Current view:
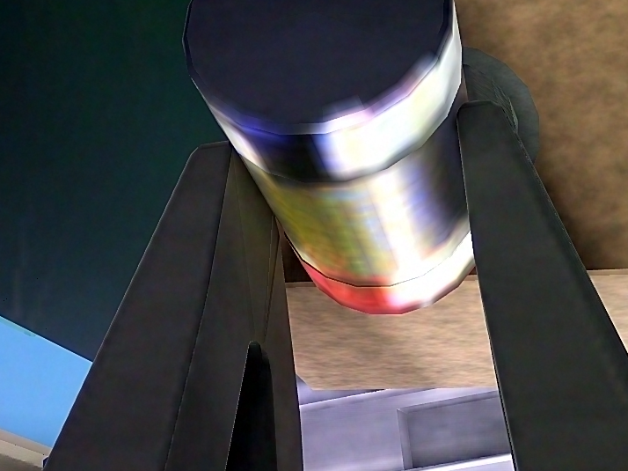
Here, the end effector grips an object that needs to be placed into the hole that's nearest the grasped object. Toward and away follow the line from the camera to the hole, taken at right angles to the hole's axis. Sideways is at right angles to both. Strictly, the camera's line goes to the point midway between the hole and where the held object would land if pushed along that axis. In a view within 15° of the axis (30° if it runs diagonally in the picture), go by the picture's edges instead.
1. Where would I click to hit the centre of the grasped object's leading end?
[392, 225]
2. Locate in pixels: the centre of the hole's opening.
[423, 139]
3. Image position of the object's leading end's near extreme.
[427, 308]
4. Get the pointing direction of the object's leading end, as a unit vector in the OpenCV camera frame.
[0.15, 0.45, 0.88]
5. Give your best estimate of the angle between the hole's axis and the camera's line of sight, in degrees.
32.2
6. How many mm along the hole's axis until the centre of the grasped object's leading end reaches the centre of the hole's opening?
1.9 mm
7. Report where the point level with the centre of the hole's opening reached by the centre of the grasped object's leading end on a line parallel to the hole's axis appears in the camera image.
[396, 233]
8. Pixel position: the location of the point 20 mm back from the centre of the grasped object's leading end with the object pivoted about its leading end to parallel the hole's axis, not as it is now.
[336, 120]
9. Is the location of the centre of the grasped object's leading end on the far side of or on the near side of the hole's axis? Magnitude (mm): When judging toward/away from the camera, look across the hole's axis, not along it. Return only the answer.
8.7 mm to the near side
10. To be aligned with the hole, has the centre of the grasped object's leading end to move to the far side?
Yes
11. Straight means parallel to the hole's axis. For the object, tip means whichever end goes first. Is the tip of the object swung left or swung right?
It's swung left.
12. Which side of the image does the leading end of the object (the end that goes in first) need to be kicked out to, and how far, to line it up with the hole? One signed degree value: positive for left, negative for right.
-3.7°
